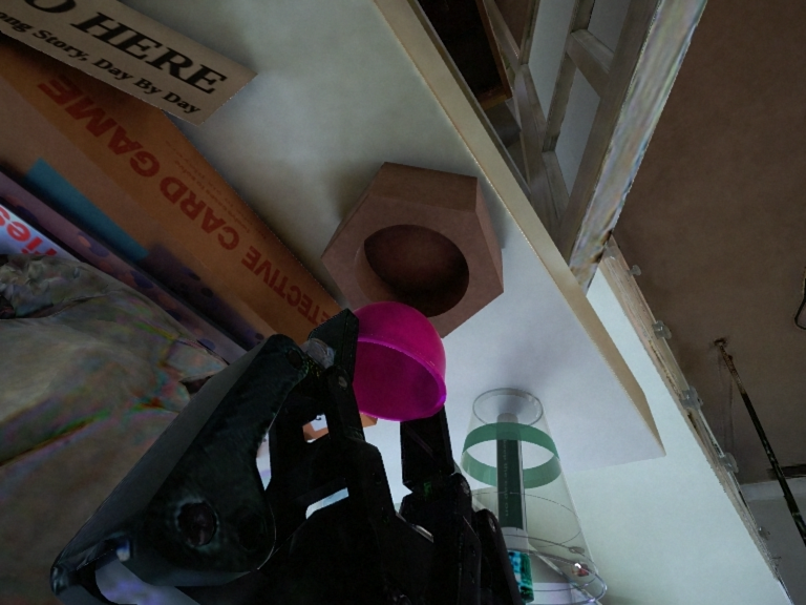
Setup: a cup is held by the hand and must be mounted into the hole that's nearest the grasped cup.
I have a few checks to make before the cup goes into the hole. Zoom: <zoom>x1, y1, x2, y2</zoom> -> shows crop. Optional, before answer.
<zoom>290, 160, 550, 420</zoom>
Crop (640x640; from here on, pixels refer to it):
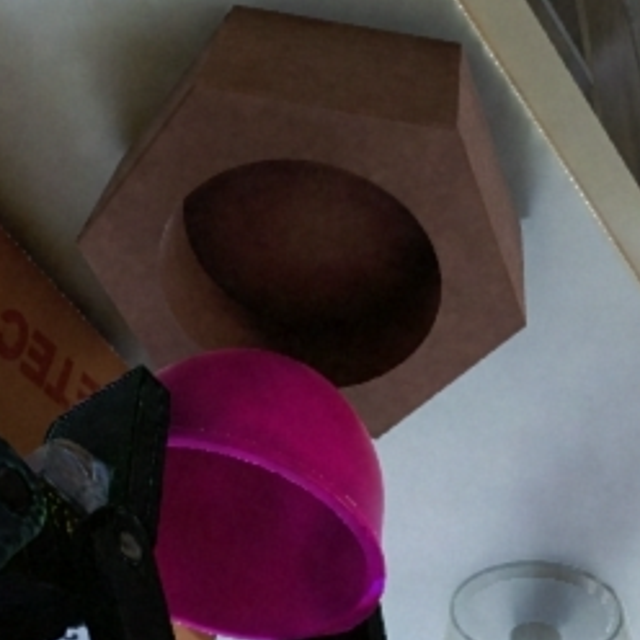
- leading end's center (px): x=266, y=409
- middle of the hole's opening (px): x=297, y=285
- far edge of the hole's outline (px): x=273, y=385
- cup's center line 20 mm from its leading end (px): x=239, y=486
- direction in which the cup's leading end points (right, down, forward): [0.24, -0.68, 0.70]
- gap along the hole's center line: 14.2 mm
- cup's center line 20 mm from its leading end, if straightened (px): x=247, y=484
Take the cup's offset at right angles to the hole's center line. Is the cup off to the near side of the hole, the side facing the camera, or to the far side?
far
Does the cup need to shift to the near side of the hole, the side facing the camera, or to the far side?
near
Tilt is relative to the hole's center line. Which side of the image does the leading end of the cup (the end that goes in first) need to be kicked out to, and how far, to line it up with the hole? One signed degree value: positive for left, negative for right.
4.1°
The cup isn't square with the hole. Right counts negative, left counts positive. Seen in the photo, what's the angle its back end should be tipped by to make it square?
-4.1°
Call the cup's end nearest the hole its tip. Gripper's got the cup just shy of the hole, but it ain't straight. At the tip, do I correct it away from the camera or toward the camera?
Away
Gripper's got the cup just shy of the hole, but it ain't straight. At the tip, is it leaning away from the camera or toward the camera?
Toward
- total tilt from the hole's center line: 5.6°
